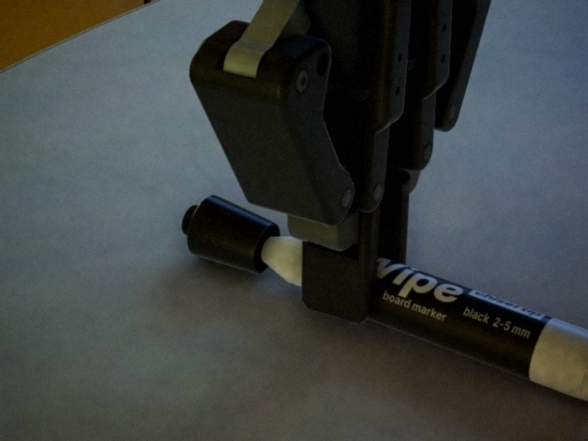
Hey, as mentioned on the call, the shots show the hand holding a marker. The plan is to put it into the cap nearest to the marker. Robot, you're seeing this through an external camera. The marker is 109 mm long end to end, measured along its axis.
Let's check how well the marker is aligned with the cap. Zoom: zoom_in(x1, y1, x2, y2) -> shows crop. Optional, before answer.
zoom_in(220, 180, 320, 280)
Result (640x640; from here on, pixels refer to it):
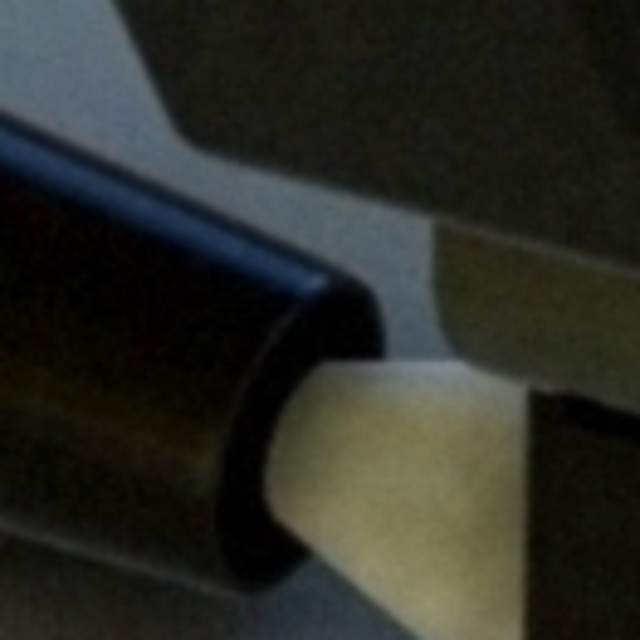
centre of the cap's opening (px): (298, 436)
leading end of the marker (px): (309, 441)
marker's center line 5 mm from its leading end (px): (399, 474)
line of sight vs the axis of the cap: 65°

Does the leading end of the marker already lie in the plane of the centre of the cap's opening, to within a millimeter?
yes
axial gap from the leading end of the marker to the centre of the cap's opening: 0 mm
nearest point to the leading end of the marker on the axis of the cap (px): (303, 438)
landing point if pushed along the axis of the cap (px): (304, 439)
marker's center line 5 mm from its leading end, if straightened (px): (398, 475)

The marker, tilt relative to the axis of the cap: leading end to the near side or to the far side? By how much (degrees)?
0°
